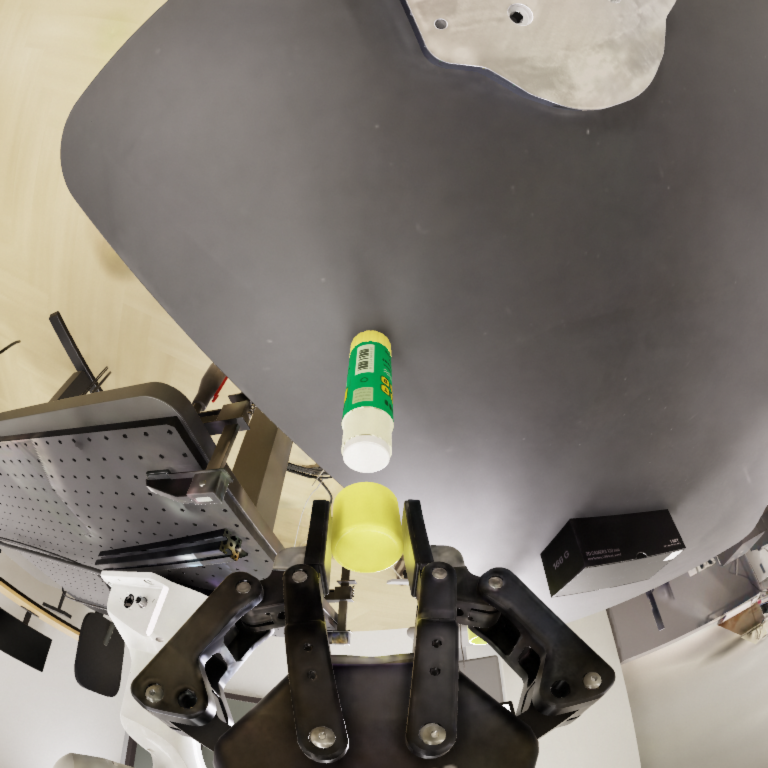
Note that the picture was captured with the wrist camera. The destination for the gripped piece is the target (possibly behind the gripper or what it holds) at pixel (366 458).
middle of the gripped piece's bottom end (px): (365, 507)
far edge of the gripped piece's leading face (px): (365, 530)
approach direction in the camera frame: [0.00, -0.61, 0.80]
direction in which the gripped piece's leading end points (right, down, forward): [-0.06, -0.36, 0.93]
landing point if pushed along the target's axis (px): (367, 460)
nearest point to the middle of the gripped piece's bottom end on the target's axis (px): (364, 505)
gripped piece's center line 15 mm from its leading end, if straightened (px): (364, 534)
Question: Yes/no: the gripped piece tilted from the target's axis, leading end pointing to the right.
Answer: no
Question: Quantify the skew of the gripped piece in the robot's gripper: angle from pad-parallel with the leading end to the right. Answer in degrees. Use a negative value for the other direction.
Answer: -0.6
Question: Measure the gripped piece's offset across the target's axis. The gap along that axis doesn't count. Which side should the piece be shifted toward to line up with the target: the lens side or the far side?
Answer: the lens side
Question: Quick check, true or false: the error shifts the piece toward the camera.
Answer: False
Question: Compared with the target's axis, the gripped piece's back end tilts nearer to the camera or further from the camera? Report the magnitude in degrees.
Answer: 16.3 degrees nearer
